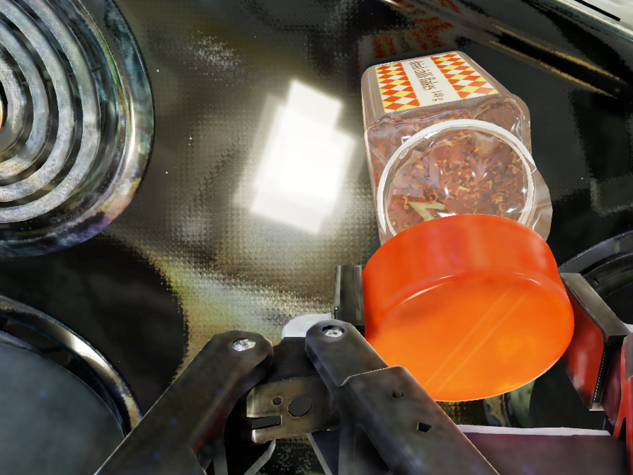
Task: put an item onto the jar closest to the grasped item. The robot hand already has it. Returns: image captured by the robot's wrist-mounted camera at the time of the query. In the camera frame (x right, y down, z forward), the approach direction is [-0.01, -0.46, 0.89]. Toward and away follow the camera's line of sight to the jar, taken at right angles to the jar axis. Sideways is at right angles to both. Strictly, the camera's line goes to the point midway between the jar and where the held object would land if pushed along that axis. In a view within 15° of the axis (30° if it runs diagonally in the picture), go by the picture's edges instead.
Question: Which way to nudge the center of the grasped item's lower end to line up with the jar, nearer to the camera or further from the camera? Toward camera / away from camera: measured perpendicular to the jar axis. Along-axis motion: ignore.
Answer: Nearer
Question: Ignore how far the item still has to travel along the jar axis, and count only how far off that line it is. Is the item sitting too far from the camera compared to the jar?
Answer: Yes
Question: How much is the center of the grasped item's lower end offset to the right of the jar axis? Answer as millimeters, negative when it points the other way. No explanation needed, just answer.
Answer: -10.0
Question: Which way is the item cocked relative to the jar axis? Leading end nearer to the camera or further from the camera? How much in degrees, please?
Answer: 16° nearer
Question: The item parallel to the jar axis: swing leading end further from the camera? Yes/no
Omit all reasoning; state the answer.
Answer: Yes
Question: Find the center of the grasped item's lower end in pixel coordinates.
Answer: [455, 286]
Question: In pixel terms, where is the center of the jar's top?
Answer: [469, 225]
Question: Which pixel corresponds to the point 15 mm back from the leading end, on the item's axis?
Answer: [464, 327]
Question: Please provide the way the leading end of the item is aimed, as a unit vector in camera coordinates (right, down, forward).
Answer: [-0.03, -0.69, 0.73]
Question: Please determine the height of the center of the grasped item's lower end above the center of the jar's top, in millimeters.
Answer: 15.9
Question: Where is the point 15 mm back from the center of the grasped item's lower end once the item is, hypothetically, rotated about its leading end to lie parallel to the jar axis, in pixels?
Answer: [464, 315]
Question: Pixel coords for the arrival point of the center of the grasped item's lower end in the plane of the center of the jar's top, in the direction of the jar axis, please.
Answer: [447, 261]
